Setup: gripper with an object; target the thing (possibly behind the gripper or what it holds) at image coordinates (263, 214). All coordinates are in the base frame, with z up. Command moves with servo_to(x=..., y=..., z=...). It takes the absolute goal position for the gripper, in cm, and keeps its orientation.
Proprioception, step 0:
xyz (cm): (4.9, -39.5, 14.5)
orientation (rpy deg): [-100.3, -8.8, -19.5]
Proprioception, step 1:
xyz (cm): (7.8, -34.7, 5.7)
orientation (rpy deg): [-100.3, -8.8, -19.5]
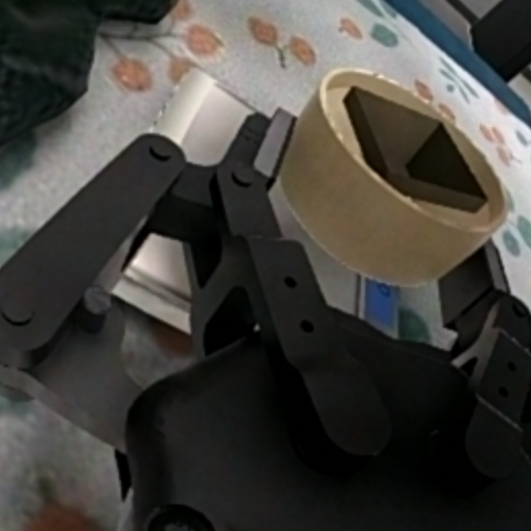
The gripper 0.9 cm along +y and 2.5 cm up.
servo_to(x=7.8, y=-33.8, z=8.2)

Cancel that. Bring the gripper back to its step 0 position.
servo_to(x=4.9, y=-39.5, z=14.5)
